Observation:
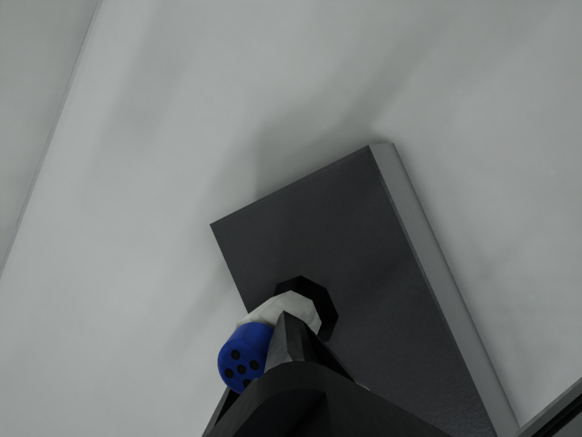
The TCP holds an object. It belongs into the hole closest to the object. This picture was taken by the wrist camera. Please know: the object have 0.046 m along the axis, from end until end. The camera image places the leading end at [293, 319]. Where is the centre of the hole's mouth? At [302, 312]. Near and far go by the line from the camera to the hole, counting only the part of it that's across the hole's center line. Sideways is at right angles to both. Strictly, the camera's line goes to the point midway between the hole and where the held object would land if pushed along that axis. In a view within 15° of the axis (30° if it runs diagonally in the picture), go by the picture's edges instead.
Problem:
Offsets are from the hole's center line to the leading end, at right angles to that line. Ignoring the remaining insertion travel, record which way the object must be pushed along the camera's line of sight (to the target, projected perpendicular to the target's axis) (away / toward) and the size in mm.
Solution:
Toward, 2.8 mm
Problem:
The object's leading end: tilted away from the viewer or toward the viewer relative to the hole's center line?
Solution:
away
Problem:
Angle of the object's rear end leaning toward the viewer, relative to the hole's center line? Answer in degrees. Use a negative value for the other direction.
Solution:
+7.8
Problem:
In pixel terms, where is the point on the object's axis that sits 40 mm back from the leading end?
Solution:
[250, 360]
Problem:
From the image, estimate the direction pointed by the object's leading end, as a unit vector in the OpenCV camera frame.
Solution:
[0.33, -0.10, 0.94]
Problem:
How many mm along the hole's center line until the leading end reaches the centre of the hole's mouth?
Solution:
4.0 mm
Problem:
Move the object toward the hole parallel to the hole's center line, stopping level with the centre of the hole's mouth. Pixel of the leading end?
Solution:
[297, 315]
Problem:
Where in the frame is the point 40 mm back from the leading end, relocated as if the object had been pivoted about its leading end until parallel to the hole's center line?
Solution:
[236, 367]
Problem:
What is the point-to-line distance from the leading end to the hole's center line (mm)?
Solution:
2.8 mm
